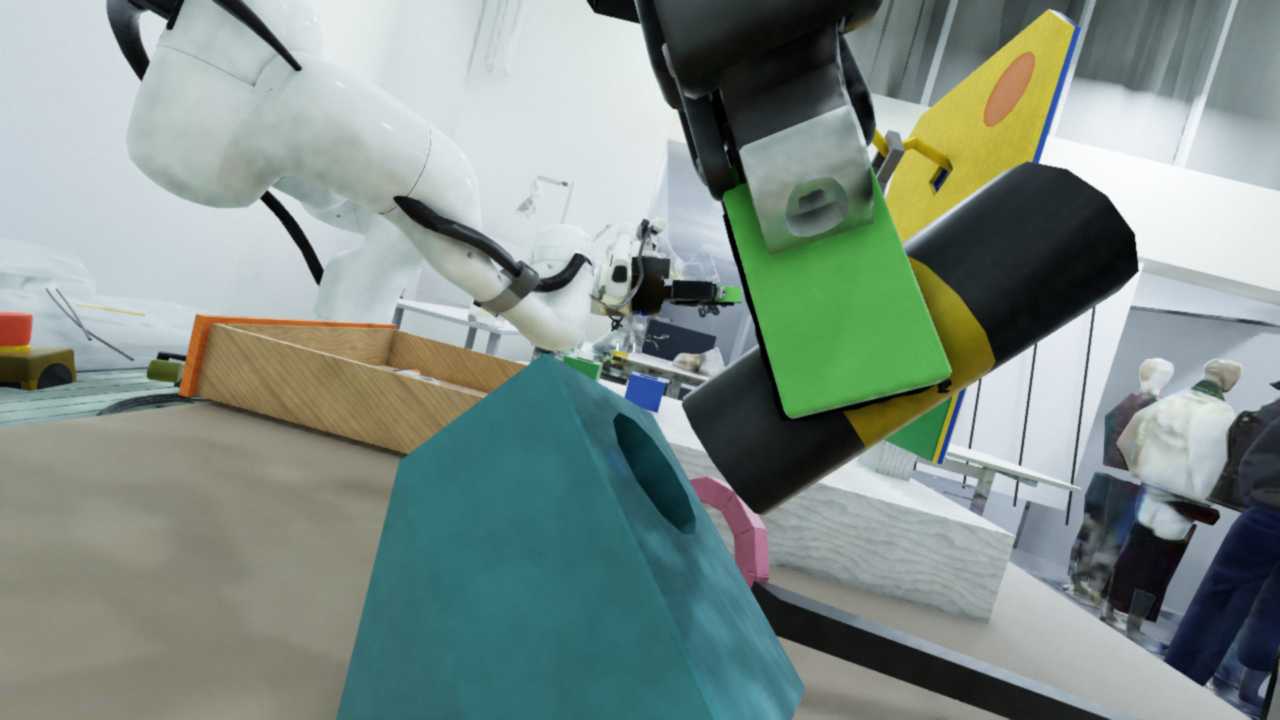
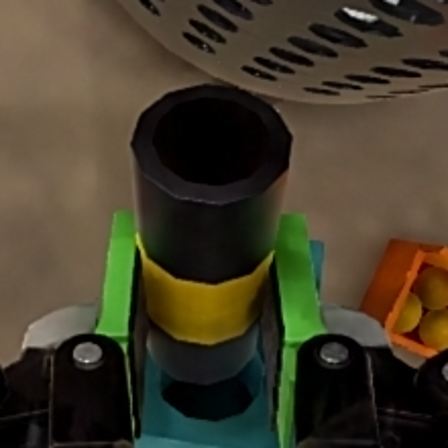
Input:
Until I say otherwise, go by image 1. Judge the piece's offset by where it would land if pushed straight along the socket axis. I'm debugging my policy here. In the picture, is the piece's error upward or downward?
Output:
Downward

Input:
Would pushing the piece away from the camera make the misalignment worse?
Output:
Yes
